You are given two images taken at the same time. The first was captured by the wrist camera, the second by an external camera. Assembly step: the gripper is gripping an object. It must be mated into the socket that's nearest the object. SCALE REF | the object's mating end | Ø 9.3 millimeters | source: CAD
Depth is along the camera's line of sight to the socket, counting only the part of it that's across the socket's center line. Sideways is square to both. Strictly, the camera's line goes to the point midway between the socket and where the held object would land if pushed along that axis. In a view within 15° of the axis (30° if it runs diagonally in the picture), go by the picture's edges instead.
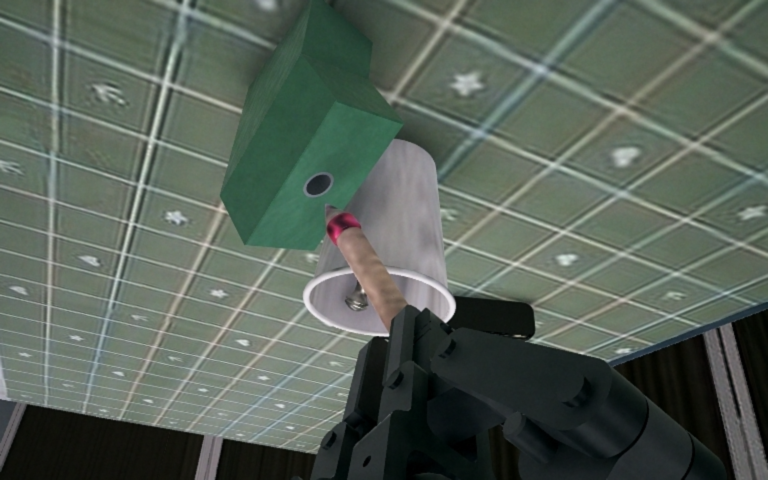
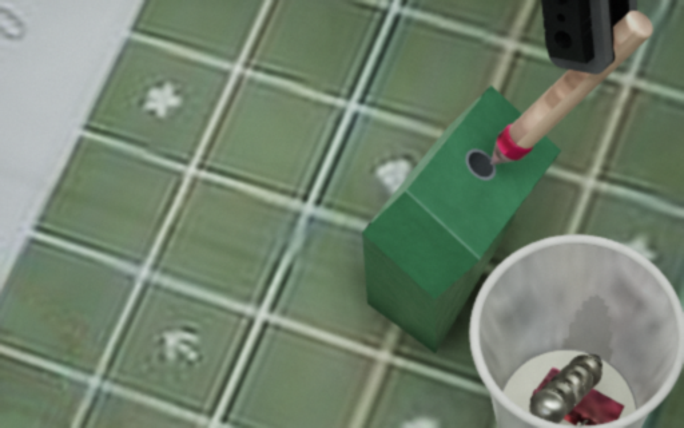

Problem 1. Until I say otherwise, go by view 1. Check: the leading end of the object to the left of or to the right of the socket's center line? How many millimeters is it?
left, 1.6 mm
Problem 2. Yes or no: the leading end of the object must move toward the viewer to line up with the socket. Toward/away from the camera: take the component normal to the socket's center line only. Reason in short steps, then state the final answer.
View 1: leading end at (326, 204), socket at (318, 184)
View 2: leading end at (491, 163), socket at (480, 164)
Let g be the gap along the axis, d the offset away from view 1's camera, and s the offset to the right in view 1
s ≈ -1.6 mm
In view 1 it looks 7.7 mm out along the axis: 0.77 g + 0.64 d = 7.7
In view 2 it looks 3.0 mm out along the axis: 0.73 g - 0.32 d + 0.6 s = 3.0
Solving: g = 7.0 mm, d = 3.6 mm
Answer: yes
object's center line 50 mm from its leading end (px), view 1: (387, 301)
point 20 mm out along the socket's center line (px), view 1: (341, 219)
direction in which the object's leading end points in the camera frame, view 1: [-0.47, -0.70, 0.53]
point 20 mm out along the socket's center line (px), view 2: (511, 136)
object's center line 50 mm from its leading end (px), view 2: (570, 90)
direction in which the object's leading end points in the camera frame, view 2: [-0.49, 0.49, 0.73]
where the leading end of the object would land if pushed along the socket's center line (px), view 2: (481, 173)
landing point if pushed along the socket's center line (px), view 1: (318, 192)
